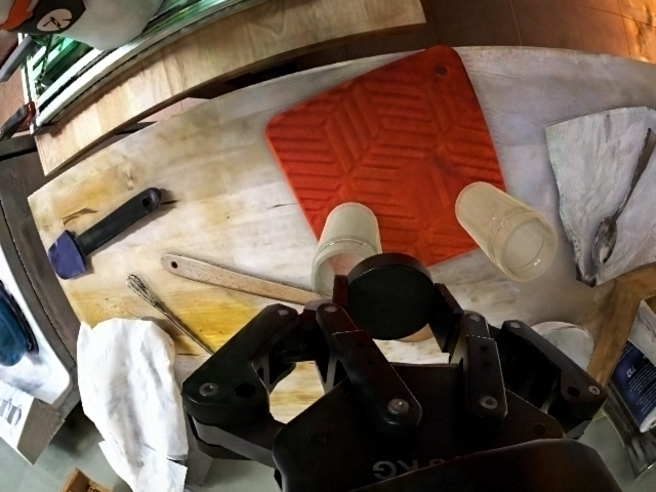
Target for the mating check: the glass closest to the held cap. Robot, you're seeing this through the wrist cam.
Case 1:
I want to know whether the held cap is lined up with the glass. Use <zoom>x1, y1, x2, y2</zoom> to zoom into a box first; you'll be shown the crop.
<zoom>260, 190, 530, 460</zoom>
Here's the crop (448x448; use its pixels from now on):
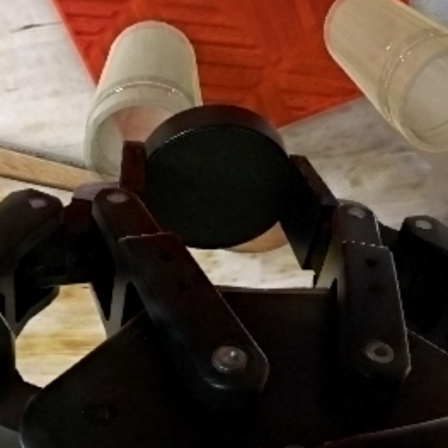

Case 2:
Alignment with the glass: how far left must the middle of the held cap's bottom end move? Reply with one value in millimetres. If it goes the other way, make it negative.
+24

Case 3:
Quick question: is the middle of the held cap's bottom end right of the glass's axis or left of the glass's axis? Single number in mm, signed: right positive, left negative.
+24

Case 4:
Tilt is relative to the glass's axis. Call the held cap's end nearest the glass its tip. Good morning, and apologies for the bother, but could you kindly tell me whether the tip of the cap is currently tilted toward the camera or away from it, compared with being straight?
Toward

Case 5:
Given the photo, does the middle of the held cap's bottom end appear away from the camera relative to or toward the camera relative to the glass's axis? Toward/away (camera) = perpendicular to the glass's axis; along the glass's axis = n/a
toward

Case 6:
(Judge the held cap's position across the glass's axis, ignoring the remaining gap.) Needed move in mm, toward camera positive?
-3 mm
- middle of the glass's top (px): (143, 153)
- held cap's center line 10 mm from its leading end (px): (215, 189)
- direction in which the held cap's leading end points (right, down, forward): [0.09, -0.46, 0.88]
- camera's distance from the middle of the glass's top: 18.5 cm
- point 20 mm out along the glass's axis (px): (139, 183)
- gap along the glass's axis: 18 mm
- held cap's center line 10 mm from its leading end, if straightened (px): (215, 187)
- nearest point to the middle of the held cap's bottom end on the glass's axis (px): (140, 180)
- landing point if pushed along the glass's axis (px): (209, 144)
